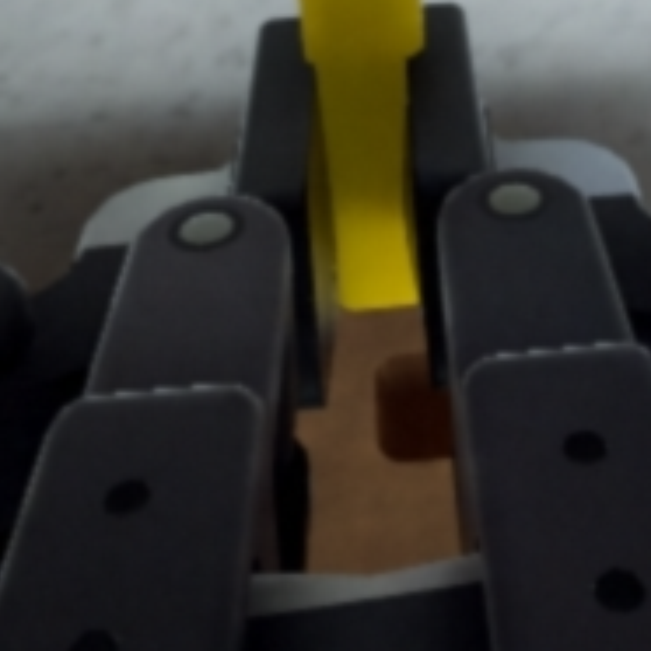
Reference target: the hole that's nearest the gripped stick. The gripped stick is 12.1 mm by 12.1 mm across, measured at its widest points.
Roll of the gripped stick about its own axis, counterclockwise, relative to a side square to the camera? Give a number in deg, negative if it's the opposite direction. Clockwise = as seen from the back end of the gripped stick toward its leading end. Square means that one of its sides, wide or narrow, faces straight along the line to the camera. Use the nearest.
-2
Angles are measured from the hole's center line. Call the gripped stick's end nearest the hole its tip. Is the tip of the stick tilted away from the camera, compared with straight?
No
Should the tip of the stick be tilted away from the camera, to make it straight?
Yes
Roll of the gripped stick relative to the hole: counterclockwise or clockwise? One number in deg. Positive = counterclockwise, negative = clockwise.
0
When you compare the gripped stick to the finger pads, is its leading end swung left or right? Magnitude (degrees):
0°
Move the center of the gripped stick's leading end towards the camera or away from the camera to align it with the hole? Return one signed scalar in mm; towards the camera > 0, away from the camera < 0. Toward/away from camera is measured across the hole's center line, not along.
-0.2
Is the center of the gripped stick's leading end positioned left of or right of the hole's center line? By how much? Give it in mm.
5.1 mm left
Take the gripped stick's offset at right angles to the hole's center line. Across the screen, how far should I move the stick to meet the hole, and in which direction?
5.1 mm to the right
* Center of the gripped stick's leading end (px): (382, 274)
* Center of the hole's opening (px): (429, 404)
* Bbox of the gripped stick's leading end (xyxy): [334, 232, 433, 320]
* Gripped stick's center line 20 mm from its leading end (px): (373, 150)
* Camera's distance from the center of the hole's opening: 19.0 cm
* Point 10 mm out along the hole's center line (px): (428, 363)
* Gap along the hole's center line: 30.6 mm
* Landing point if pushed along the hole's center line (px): (391, 409)
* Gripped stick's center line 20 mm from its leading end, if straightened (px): (375, 168)
